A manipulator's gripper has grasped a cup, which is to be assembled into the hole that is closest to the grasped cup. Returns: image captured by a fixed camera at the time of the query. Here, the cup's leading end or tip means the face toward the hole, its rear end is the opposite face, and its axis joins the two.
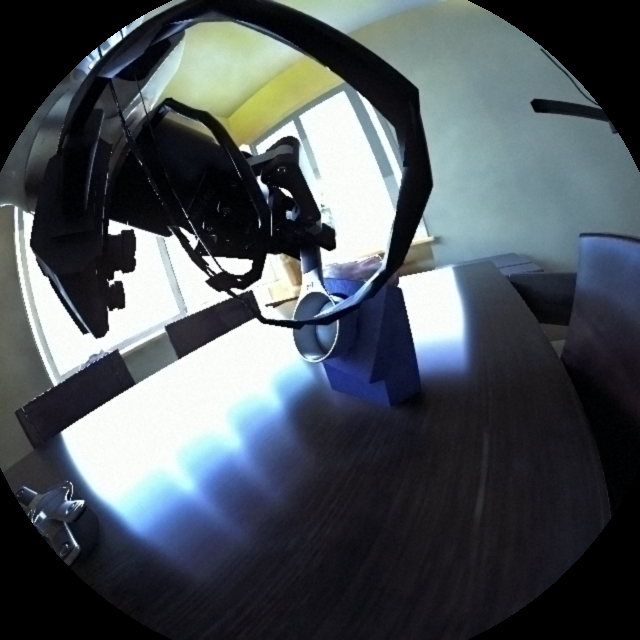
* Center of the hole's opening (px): (335,324)
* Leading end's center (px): (334,327)
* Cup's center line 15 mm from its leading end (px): (321,326)
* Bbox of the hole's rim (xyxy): [314, 292, 360, 355]
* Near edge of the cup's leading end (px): (357,327)
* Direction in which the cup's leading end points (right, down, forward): [0.75, 0.06, 0.66]
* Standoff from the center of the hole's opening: 2 mm
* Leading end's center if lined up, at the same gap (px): (333,324)
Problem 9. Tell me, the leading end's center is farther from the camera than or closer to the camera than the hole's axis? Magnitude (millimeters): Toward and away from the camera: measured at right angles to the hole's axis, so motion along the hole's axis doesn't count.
1 mm closer
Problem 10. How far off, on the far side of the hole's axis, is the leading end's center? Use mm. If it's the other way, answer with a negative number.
-1
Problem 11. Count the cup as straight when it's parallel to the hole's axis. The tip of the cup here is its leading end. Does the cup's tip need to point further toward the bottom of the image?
No
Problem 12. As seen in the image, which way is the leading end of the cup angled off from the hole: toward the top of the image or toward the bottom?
bottom
